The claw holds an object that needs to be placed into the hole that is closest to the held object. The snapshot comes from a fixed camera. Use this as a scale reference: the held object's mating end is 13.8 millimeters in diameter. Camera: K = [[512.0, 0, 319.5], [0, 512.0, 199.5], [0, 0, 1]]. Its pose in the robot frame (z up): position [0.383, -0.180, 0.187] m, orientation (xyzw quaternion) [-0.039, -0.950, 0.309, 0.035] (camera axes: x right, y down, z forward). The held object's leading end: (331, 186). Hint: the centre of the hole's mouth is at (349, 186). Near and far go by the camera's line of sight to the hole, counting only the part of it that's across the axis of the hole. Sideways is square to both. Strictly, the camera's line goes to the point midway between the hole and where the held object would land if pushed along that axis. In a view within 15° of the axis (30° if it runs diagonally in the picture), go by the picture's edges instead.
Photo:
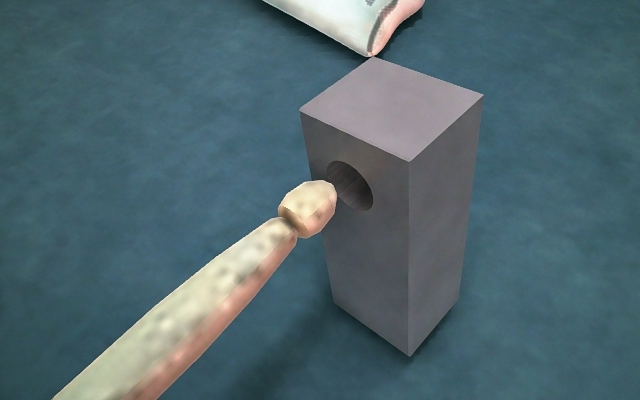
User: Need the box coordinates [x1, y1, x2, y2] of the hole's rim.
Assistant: [326, 160, 373, 211]
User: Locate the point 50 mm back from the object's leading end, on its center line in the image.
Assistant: (198, 311)
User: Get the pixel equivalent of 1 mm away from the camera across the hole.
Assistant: 1.8
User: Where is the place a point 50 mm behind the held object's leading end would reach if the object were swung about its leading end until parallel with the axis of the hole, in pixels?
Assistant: (192, 303)
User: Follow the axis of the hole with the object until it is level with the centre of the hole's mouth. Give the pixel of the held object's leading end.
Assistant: (334, 183)
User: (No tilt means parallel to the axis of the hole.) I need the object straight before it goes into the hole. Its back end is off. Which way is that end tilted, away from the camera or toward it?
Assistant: Away from the camera.
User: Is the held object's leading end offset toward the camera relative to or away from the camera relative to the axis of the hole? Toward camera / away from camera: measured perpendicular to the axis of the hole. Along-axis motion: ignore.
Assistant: away
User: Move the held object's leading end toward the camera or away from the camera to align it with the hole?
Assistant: toward
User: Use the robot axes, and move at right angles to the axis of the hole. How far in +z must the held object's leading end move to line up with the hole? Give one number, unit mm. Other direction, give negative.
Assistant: 3.3
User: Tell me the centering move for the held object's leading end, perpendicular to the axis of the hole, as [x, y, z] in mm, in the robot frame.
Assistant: [-3.4, 3.8, 3.3]
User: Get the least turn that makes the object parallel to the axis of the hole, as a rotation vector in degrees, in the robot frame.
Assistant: [3, -3, -1]
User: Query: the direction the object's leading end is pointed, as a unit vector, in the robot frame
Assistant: [-0.73, -0.68, 0.08]
